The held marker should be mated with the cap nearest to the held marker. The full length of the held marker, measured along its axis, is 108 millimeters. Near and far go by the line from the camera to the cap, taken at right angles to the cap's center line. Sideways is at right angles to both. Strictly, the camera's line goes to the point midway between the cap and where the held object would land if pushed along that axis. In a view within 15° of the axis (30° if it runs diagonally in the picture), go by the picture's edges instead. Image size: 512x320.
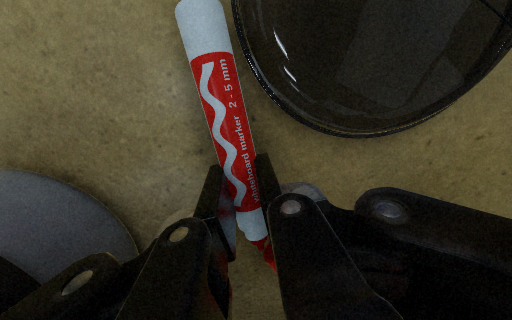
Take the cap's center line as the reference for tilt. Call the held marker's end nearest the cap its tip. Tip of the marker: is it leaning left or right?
Left.

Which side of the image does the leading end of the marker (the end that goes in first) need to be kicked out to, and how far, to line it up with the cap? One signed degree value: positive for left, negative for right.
-24°

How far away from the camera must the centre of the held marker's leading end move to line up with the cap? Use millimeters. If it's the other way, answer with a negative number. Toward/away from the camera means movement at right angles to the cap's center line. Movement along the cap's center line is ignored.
+5.4

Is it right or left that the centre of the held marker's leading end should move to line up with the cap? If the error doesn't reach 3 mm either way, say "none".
Right

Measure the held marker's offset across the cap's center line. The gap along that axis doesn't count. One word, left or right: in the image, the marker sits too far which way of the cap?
left

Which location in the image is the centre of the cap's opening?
(274, 248)

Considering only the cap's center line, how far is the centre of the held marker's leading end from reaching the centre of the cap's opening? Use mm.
10.2 mm

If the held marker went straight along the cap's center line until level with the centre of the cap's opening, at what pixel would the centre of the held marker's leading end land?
(273, 260)
